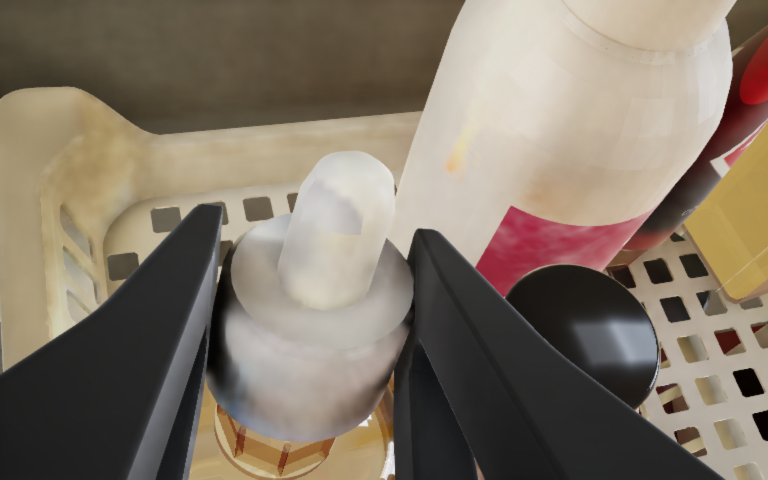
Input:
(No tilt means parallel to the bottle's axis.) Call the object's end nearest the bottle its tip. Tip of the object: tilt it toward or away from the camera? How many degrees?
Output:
Away, 14.7°

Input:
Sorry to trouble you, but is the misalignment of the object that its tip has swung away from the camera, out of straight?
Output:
No

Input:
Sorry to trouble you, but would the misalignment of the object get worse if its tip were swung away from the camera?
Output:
No

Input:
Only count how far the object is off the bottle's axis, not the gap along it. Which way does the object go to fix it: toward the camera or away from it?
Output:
Away from the camera, 1.5 mm.

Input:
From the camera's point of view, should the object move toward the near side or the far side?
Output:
Toward the far side.
